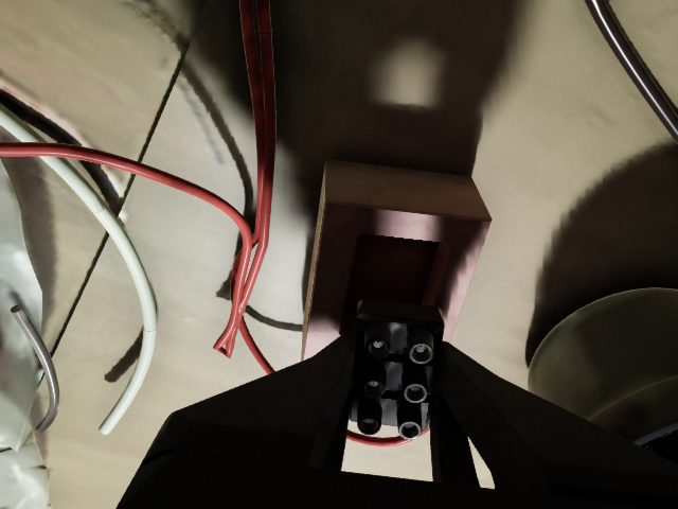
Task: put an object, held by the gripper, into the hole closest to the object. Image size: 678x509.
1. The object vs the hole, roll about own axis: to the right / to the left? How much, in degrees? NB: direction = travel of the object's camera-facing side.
4.4° left

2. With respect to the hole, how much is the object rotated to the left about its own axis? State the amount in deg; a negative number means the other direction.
4.4

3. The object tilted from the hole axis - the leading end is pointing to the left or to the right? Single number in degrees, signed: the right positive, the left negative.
3.3

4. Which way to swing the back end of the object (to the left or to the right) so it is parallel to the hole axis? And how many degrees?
3.3° right

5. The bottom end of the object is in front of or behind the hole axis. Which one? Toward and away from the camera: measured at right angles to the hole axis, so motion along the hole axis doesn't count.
behind

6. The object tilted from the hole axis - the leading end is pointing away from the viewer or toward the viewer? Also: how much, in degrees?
14.4° away
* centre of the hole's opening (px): (391, 293)
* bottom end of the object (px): (393, 354)
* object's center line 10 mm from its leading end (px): (393, 375)
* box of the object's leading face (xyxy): [348, 296, 441, 408]
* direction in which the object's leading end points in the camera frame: [0.08, -0.35, 0.93]
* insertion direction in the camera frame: [-0.02, -0.56, 0.83]
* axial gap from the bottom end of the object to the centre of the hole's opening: 5.8 mm
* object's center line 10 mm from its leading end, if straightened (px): (397, 383)
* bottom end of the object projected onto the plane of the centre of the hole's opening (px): (391, 339)
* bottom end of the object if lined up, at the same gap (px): (394, 307)
